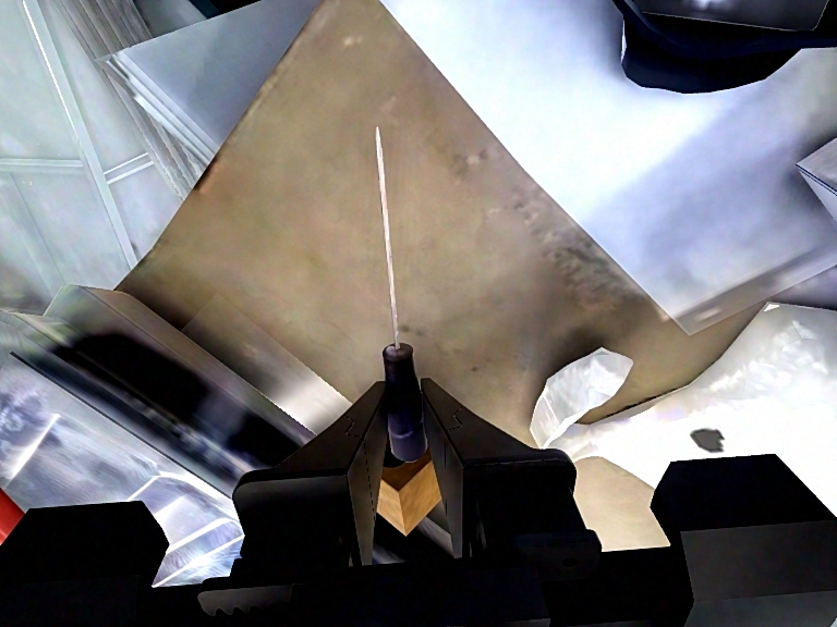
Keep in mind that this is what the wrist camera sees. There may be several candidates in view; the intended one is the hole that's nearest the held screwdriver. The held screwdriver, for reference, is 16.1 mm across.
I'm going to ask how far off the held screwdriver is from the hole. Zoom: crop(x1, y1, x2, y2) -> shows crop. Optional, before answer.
crop(240, 310, 520, 590)
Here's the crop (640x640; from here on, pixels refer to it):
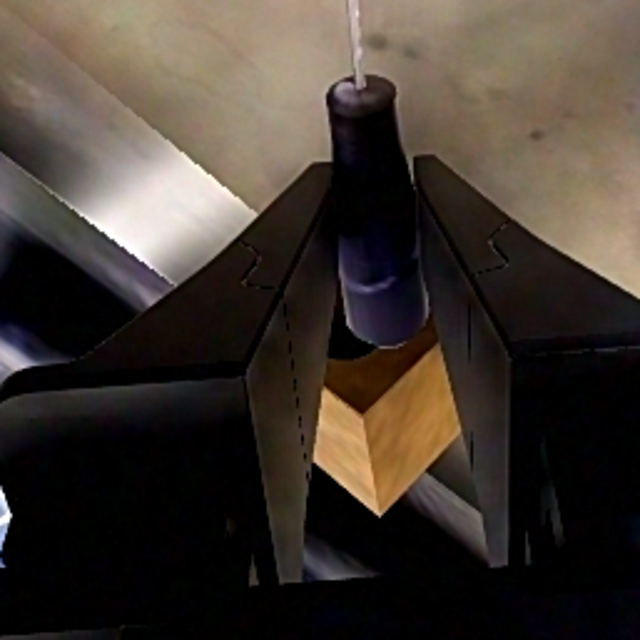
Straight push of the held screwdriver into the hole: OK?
Not yet. Shift the held screwdriver 0.0081 m left and 0.0180 m to the far side. Then guide it straight in.
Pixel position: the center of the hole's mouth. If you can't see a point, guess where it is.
x=348, y=327
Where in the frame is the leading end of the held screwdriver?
x=389, y=329
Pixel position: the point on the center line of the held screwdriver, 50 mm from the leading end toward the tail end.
x=365, y=122
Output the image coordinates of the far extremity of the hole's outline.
x=344, y=297
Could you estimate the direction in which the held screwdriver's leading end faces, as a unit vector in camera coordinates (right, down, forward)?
[0.07, 0.85, 0.52]
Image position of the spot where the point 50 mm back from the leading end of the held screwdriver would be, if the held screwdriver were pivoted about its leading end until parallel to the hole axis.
x=360, y=128
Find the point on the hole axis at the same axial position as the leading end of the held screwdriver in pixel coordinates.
x=338, y=267
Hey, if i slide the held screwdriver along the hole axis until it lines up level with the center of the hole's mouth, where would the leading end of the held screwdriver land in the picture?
x=397, y=390
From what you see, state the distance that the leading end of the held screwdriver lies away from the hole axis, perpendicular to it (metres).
0.0198 m
